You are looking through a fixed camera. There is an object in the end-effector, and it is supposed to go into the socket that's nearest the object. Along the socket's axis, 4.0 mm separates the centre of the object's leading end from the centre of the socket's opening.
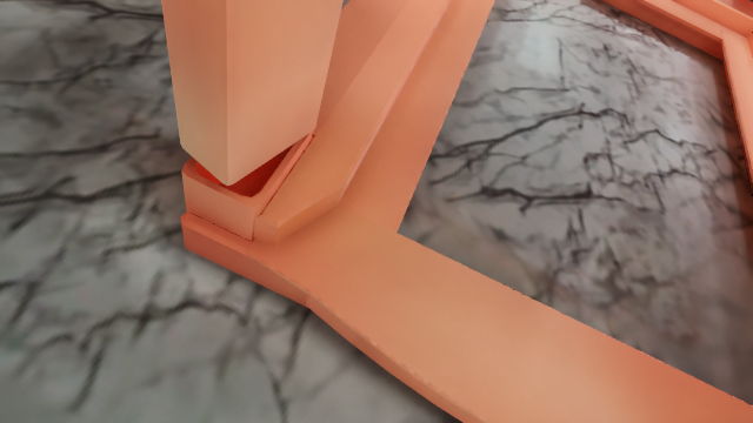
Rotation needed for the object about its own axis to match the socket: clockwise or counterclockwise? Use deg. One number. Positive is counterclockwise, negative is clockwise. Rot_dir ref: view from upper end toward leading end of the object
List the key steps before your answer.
Across its leading end, its midline runs from (228, 115) to (276, 155)
Matched to the socket, that would run from (222, 120) to (282, 149)
So it's rolled about 18° clockwise
So: 18
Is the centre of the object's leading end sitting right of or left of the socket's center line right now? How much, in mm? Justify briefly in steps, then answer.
Leading end at (252, 135), socket at (254, 144)
Gap along the axis ≈ 4.0 mm
Pushed straight in, it lands at (251, 144)
Its miss has a component of 2.4 px left
Scale that way ≈ 3.43 px/mm
Offset = 2.4 / 3.43 = 0.7 mm
So: 0.7 mm left
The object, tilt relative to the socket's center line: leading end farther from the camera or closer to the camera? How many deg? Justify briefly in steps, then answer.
Leading end at (252, 135)
30 mm back along its center line: (257, 51)
If it were straight, that would be at (258, 52)
The difference has a component of 0.7 px farther from the camera
At about 2.7 px/mm, that's 0.7 / 2.7 = 0.3 mm
Its upper end leans asin(0.3 / 30) = 1° that way, so its leading end points closer to the camera
So: 1 degree closer
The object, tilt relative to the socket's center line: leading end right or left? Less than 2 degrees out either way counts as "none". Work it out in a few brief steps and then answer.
Leading end at (252, 135)
30 mm back along its center line: (257, 51)
If it were straight, that would be at (258, 52)
The difference has a component of 1.7 px left
At about 4.31 px/mm, that's 1.7 / 4.31 = 0.4 mm
Its upper end leans asin(0.4 / 30) = 1° that way, so its leading end points right
So: none
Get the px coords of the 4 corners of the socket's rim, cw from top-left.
(254, 95), (310, 122), (253, 202), (187, 170)
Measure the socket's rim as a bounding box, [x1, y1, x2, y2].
[187, 95, 310, 202]
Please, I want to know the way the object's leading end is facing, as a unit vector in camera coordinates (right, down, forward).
[-0.26, 0.54, 0.80]
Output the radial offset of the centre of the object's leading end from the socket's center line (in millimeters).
0.7
